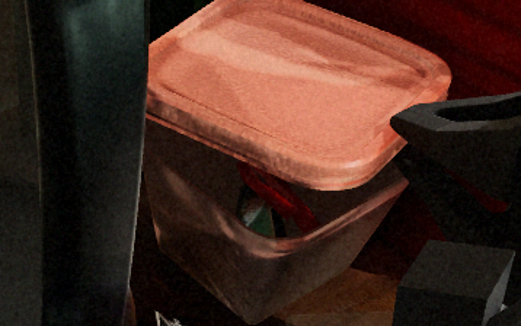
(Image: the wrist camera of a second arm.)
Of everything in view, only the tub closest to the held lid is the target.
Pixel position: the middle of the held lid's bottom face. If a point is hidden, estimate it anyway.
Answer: (285, 90)
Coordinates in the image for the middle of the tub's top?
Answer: (277, 144)
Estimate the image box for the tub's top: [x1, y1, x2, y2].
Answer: [117, 52, 442, 254]
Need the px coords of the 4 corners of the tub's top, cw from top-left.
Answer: (117, 130), (277, 52), (442, 158), (277, 254)
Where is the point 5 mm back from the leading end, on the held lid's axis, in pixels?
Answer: (288, 77)
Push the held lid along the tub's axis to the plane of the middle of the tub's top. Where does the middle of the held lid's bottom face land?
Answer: (271, 154)
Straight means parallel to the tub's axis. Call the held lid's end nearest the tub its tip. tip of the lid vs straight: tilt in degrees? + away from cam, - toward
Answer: -3°
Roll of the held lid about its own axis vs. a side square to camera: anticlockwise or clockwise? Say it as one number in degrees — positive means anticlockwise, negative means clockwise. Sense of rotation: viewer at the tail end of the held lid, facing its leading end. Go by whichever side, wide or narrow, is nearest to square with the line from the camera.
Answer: -23
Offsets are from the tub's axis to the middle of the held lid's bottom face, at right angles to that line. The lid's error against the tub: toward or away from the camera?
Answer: Toward
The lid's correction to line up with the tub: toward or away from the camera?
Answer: Away
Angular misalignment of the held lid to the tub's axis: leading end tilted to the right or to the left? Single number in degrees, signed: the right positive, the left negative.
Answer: -1
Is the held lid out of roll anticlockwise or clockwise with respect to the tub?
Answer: Anticlockwise
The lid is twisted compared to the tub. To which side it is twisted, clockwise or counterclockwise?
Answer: Counterclockwise
